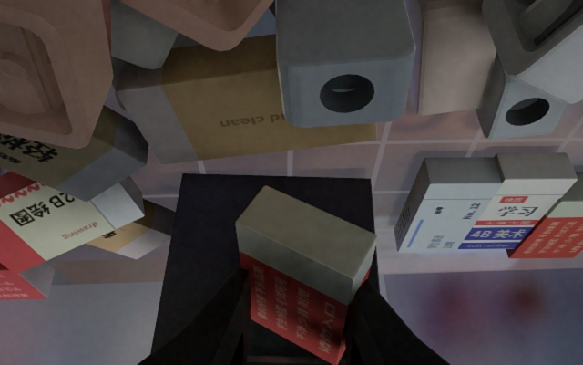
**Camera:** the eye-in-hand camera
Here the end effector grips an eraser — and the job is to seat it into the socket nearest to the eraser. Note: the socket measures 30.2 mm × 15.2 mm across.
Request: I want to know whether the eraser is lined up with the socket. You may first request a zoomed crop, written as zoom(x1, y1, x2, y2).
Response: zoom(190, 135, 420, 365)
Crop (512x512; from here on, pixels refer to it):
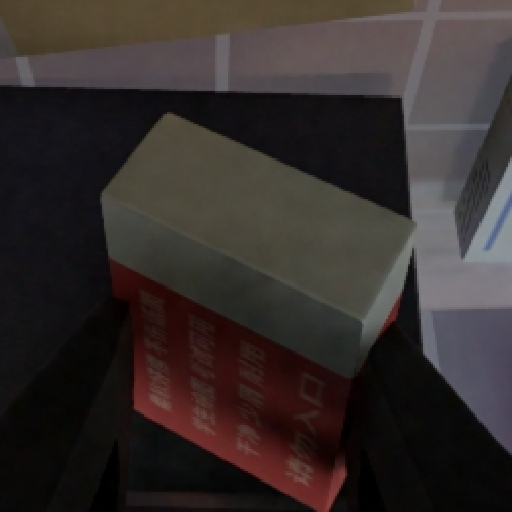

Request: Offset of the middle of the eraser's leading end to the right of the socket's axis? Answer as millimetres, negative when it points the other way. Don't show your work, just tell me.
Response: 0.8

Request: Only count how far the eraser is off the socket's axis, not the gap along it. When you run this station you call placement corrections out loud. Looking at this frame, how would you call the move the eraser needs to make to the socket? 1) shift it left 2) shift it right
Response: 1

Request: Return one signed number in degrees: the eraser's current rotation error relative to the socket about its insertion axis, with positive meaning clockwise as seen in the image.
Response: 28

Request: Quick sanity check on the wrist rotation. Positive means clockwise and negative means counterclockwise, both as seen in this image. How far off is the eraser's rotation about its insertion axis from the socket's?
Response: 28°

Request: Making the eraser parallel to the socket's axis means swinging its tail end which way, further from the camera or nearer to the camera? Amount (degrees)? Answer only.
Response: Nearer, 7°

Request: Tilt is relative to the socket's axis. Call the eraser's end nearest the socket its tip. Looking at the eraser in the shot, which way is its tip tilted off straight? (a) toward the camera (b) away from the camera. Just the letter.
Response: a

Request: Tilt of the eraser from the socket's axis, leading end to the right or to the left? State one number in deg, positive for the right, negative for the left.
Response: 1

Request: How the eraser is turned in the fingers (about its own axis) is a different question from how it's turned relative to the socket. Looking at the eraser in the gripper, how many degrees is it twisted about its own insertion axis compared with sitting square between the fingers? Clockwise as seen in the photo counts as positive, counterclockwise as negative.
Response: 28°

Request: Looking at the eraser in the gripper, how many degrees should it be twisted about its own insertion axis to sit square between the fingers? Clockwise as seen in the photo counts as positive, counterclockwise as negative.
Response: -28°
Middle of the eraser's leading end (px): (247, 419)
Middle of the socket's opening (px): (240, 430)
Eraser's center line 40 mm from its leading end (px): (256, 232)
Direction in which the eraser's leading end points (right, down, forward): [0.00, 0.65, 0.76]
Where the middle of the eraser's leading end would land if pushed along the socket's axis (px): (246, 429)
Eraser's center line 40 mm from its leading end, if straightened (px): (261, 279)
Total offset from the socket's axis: 0.8 mm
